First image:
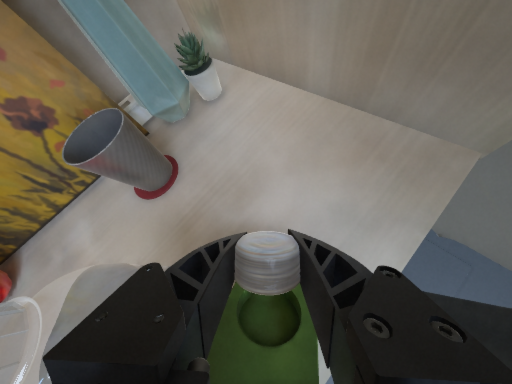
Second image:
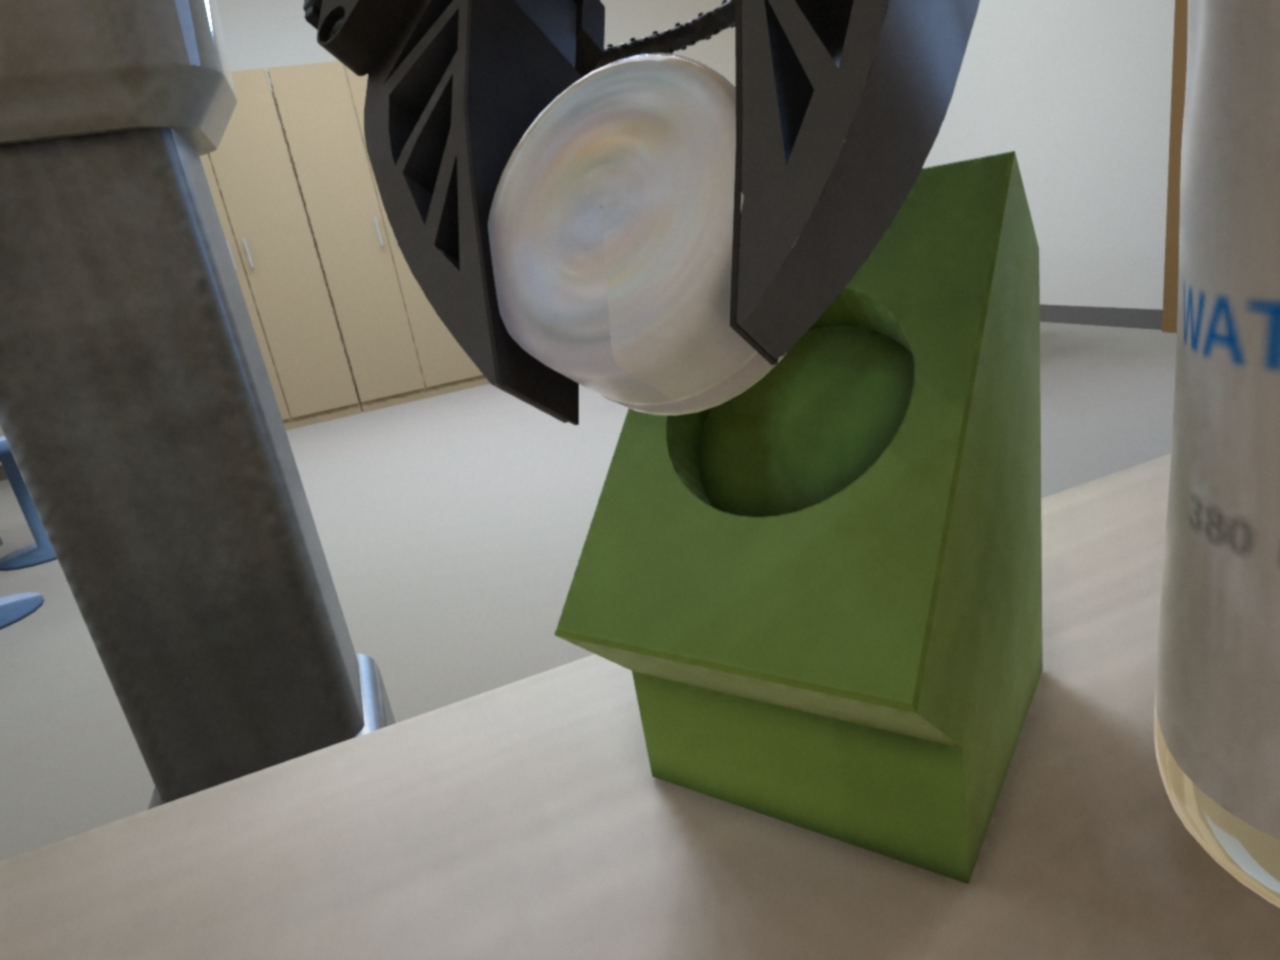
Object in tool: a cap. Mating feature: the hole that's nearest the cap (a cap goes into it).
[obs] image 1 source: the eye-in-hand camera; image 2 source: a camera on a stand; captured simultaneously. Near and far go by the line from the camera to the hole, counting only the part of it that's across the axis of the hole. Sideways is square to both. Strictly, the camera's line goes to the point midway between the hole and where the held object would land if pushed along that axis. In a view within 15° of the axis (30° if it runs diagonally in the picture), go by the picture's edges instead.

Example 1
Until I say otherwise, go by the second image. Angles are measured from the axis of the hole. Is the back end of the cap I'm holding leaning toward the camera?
Yes.

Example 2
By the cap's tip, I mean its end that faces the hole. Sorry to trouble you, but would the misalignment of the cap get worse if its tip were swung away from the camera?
Yes

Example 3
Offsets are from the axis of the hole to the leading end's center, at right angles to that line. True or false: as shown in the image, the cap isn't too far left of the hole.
True

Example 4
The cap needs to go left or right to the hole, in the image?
Left

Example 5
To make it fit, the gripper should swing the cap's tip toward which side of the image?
Left
